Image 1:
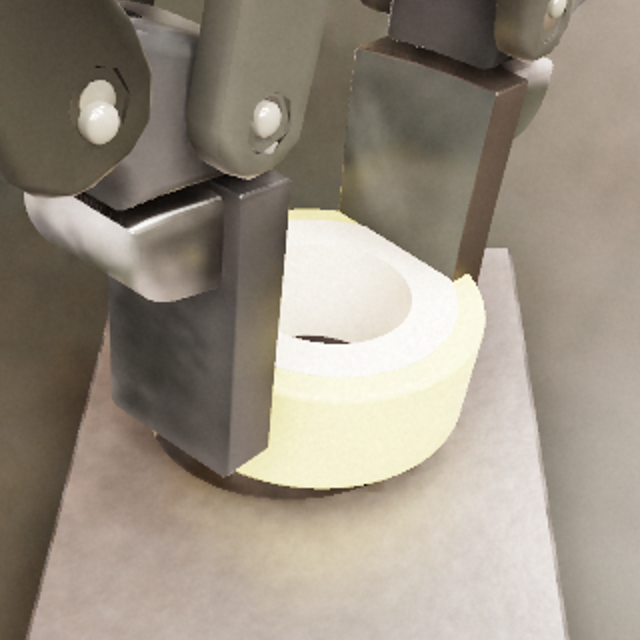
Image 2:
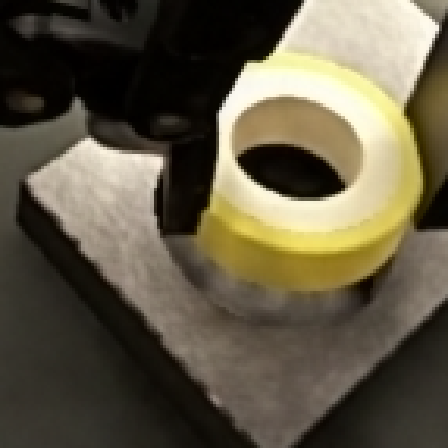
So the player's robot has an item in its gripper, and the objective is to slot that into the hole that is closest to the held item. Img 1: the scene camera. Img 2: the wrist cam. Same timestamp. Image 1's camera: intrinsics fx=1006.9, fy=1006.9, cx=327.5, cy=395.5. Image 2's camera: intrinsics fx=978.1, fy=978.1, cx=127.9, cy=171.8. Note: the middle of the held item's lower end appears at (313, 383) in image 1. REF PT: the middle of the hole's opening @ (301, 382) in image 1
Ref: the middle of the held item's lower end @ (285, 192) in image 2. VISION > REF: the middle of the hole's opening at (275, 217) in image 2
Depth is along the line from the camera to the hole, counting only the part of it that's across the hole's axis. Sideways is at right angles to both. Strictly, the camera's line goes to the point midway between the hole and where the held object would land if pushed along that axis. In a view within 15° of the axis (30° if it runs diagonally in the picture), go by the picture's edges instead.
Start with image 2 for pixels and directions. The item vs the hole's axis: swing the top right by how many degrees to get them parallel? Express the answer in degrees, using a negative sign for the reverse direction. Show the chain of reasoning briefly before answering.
Lower end at (285, 192)
10 mm back along its center line: (294, 162)
If it were straight, that would be at (302, 165)
The difference has a component of 8.6 px left
At about 5.87 px/mm, that's 8.6 / 5.87 = 1.5 mm
Its top leans asin(1.5 / 10) = 9° that way, so its lower end points right
So: 9
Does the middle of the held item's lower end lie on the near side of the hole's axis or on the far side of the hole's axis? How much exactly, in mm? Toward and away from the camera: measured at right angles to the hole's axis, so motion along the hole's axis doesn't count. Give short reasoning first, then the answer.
Image 2: lower end at (285, 192), hole at (275, 217)
Image 1: lower end at (313, 383), hole at (301, 382)
Let g be the gap along the axis, d the offset away from image 2's camera, and s the offset to the right in image 2
s ≈ -1.0 mm
In image 2 it looks 4.8 mm out along the axis: 0.52 g + 0.85 d = 4.8
In image 1 it looks -0.2 mm out along the axis: 0.69 g - 0.71 d - 0.15 s = -0.2
Solving: g = 3.3 mm, d = 3.7 mm
So: Far side, 3.7 mm
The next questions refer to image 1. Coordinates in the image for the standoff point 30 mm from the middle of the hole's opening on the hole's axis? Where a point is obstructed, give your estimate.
(295, 217)
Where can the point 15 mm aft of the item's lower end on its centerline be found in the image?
(327, 301)
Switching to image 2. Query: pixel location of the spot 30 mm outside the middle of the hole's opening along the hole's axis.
(331, 133)
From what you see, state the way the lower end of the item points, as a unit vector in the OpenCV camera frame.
[-0.02, 0.53, 0.85]
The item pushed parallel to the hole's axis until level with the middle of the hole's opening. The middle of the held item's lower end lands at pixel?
(280, 200)
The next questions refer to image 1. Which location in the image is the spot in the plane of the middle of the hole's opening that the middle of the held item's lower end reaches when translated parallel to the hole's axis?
(313, 399)
